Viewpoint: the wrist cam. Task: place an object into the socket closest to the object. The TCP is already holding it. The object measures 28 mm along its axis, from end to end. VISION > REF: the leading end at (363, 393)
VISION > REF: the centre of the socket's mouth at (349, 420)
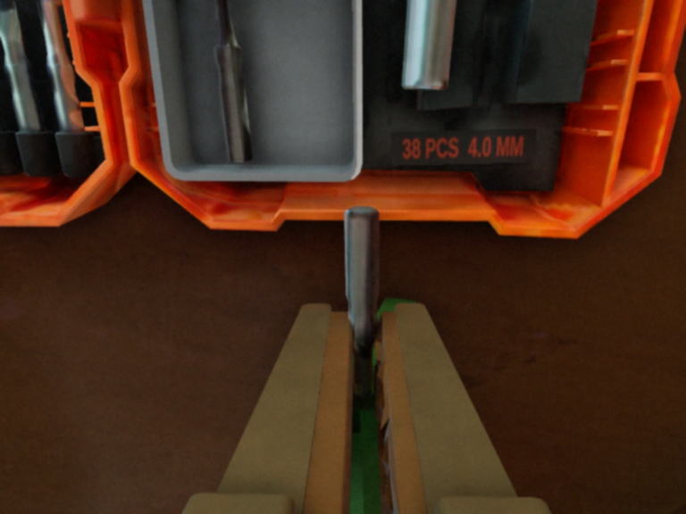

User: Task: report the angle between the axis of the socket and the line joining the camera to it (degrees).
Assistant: 49.5
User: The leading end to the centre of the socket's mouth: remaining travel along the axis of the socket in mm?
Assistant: 2.4 mm
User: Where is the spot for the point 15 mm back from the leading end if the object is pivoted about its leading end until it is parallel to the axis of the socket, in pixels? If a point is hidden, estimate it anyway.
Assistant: (361, 302)
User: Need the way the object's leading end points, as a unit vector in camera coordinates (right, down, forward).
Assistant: [0.02, 0.94, 0.33]
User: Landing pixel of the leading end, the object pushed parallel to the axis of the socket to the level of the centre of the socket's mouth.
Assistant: (363, 406)
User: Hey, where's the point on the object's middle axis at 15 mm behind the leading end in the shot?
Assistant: (362, 301)
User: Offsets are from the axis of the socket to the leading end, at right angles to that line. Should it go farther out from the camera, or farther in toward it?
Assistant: Farther in toward the camera, 2.9 mm.
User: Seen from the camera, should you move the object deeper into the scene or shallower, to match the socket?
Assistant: Shallower
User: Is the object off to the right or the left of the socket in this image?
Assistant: The right
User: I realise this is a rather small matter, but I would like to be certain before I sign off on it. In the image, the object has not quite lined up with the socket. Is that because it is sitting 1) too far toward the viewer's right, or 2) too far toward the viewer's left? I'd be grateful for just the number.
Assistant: 1
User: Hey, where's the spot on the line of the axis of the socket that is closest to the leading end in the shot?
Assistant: (348, 406)
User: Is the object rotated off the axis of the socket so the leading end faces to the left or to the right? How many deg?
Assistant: 0.6° left
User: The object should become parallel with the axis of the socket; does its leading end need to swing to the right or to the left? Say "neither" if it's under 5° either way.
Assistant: neither
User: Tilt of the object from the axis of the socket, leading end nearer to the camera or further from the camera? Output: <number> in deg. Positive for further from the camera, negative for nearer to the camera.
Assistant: -0.3
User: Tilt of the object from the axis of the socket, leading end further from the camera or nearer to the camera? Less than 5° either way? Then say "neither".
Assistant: neither
